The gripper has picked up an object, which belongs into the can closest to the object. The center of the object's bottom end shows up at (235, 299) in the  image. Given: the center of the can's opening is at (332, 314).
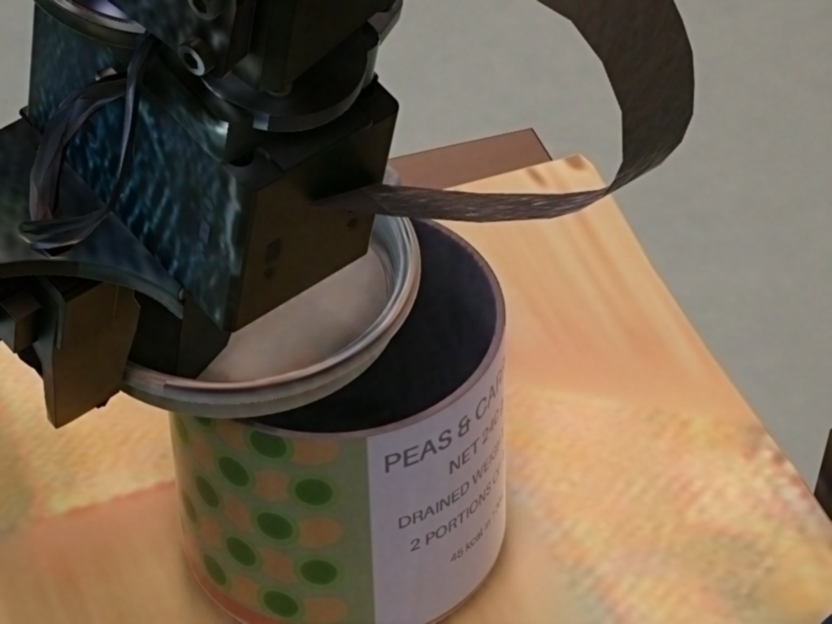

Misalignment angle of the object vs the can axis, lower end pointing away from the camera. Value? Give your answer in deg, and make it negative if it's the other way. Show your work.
Lower end at (235, 299)
10 mm back along its center line: (232, 257)
If it were straight, that would be at (231, 257)
The difference has a component of 0.4 px nearer to the camera
At about 3.9 px/mm, that's 0.4 / 3.9 = 0.1 mm
Its upper end leans asin(0.1 / 10) = 1° that way, so its lower end points further from the camera
So: 1
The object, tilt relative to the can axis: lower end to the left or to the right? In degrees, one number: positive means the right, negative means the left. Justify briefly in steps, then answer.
Lower end at (235, 299)
10 mm back along its center line: (232, 257)
If it were straight, that would be at (231, 257)
The difference has a component of 0.7 px to the right
At about 5.79 px/mm, that's 0.7 / 5.79 = 0.1 mm
Its upper end leans asin(0.1 / 10) = 1° that way, so its lower end points to the left
So: -1
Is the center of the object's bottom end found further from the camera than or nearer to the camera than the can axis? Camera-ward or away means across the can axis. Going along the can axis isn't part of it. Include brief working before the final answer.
Lower end at (235, 299), can at (332, 314)
Gap along the axis ≈ 15.0 mm
Pushed straight in, it lands at (240, 360)
Its miss has a component of 39.5 px nearer to the camera
Scale that way ≈ 3.85 px/mm
Offset = 39.5 / 3.85 = 10.3 mm
So: nearer
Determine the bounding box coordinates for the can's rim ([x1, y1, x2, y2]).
[169, 205, 496, 431]
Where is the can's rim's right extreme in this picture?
(496, 302)
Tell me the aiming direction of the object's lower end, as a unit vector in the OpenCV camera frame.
[0.01, 0.72, 0.70]
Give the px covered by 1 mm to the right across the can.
5.5
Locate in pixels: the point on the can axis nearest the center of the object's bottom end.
(328, 253)
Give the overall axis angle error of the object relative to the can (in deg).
1°
